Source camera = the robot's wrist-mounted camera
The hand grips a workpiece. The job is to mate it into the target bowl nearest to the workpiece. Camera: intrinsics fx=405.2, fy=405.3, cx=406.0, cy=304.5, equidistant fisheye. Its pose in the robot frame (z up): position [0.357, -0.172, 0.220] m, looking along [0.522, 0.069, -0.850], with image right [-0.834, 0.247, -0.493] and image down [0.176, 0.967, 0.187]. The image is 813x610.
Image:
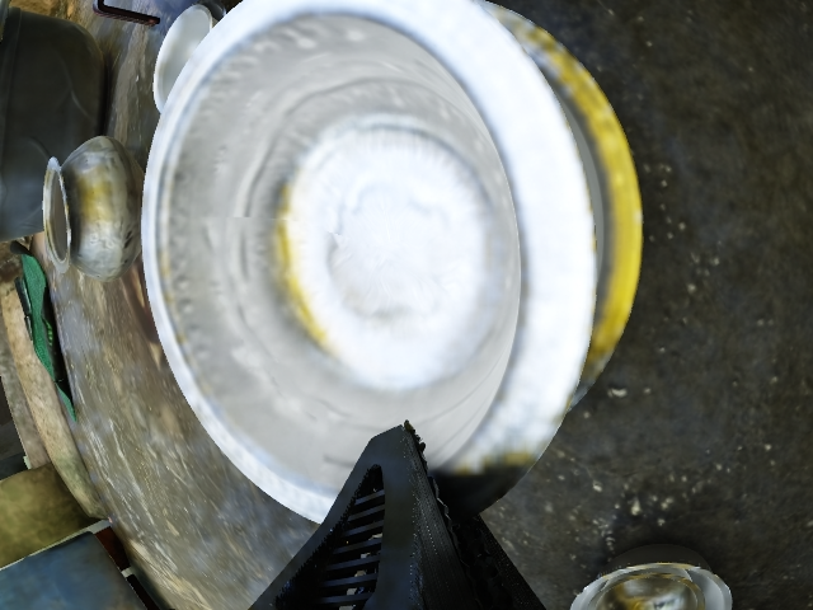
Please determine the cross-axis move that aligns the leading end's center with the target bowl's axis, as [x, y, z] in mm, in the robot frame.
[11.3, -9.8, 0.0]

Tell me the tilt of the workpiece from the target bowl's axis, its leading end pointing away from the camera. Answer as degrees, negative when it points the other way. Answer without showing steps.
-1
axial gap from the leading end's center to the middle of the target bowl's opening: 8.2 mm
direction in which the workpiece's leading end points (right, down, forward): [0.51, -0.18, 0.84]
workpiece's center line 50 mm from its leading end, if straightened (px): (299, 261)

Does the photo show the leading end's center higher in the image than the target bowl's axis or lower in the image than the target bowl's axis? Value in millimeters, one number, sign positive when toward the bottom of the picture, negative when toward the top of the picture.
+7.6

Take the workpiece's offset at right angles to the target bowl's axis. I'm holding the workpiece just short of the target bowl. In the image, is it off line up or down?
down

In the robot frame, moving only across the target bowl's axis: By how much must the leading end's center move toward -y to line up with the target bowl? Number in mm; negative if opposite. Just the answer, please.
+9.8

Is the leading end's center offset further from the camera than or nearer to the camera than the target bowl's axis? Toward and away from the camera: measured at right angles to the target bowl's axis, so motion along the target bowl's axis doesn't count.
nearer

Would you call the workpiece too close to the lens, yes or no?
Yes
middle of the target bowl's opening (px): (369, 232)
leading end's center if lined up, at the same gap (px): (358, 233)

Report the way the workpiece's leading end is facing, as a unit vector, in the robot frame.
[-0.02, 0.01, -1.00]
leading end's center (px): (386, 248)
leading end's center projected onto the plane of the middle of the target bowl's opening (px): (396, 247)
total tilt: 1°
